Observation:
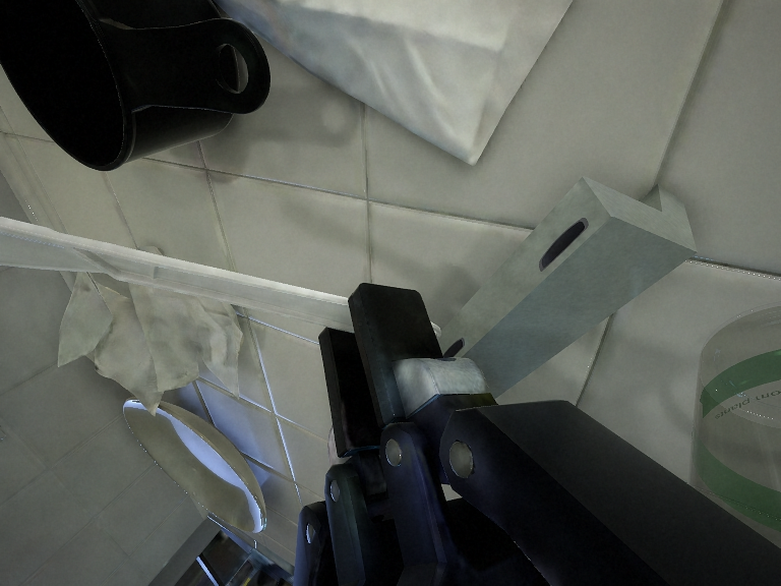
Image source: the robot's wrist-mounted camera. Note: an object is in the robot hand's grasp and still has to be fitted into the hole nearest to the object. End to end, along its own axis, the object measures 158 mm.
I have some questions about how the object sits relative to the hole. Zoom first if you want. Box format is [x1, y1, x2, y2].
[270, 230, 540, 500]
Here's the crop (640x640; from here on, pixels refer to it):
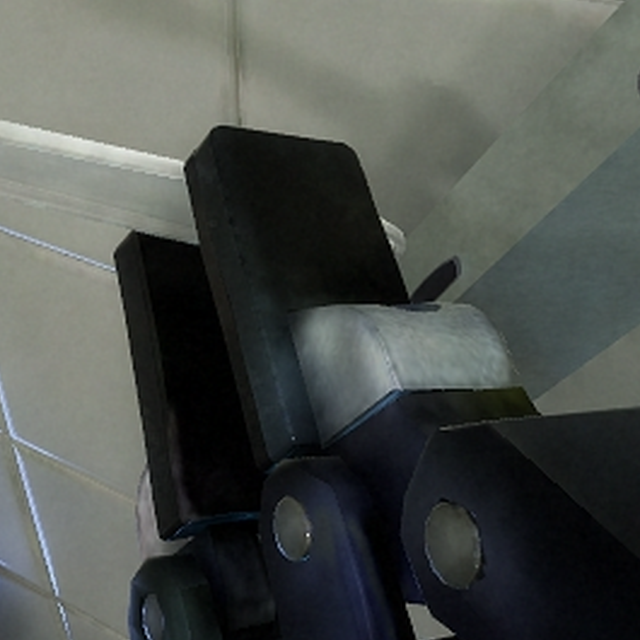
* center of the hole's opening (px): [428, 292]
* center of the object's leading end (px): [401, 250]
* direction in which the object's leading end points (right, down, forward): [0.85, 0.23, 0.48]
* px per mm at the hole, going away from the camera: 3.6
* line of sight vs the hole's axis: 58°
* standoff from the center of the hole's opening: 8.8 mm
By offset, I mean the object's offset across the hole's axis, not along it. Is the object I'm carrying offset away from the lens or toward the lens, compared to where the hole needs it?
It's offset toward the lens.
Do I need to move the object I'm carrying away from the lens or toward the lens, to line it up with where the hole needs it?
I need to move it away from the lens.
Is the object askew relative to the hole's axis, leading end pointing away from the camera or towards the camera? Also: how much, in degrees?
7° away
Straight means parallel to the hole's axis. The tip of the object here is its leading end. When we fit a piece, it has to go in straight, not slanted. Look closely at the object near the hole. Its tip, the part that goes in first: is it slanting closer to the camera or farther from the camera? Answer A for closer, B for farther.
B
